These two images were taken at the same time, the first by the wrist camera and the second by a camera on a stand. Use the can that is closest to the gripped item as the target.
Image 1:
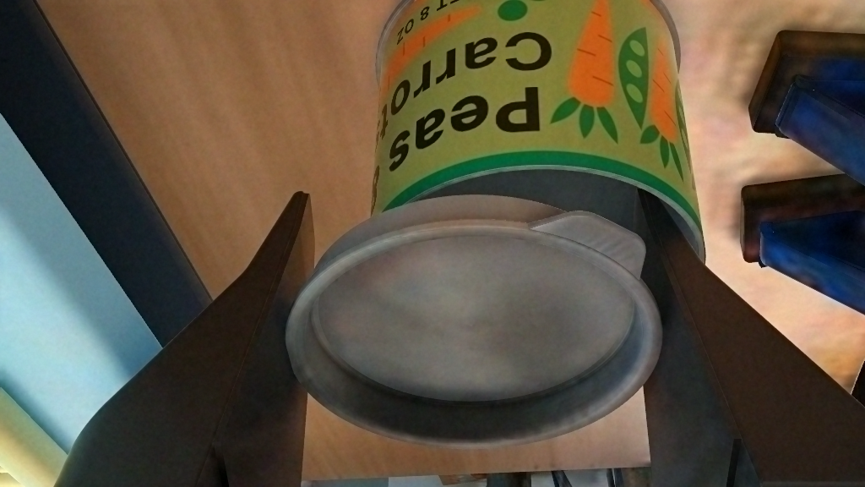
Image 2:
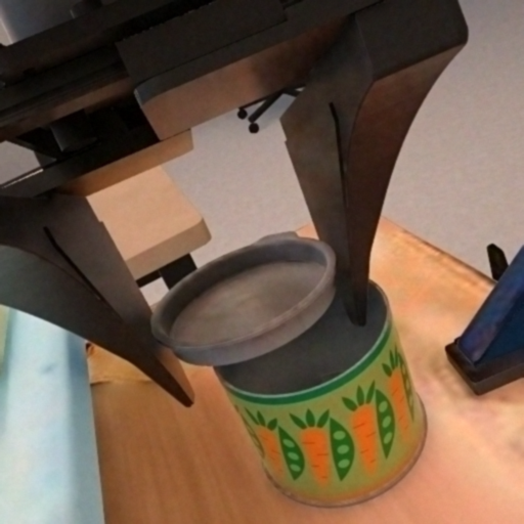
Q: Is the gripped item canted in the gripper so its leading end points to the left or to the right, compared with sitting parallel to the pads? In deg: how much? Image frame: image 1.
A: 0 deg
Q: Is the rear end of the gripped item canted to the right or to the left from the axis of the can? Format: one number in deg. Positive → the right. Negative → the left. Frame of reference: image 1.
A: 1
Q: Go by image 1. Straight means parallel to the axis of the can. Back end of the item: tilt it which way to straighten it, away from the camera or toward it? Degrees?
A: Away from the camera, 6°
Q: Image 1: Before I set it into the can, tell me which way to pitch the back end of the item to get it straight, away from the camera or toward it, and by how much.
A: Away from the camera by 6°
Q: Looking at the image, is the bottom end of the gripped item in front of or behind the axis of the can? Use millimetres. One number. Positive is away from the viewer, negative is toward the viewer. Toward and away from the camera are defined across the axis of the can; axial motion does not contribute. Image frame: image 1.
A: -5.1
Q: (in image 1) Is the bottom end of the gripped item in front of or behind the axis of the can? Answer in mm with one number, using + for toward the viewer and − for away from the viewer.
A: 5.1
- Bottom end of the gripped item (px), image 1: (472, 308)
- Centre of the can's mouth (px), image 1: (534, 272)
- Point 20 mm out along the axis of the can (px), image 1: (537, 366)
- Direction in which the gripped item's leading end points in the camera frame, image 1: [0.01, -0.75, 0.66]
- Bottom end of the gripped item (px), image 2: (251, 309)
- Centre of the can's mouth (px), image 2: (297, 326)
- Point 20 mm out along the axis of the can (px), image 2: (277, 280)
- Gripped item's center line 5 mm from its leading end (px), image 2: (246, 297)
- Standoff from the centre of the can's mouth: 11.0 mm
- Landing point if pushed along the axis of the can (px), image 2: (262, 333)
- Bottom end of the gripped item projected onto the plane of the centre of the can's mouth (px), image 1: (472, 258)
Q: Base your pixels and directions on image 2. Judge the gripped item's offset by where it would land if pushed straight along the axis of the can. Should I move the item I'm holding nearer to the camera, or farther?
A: I should move it nearer.
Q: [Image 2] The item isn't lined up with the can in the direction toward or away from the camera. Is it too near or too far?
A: Too far
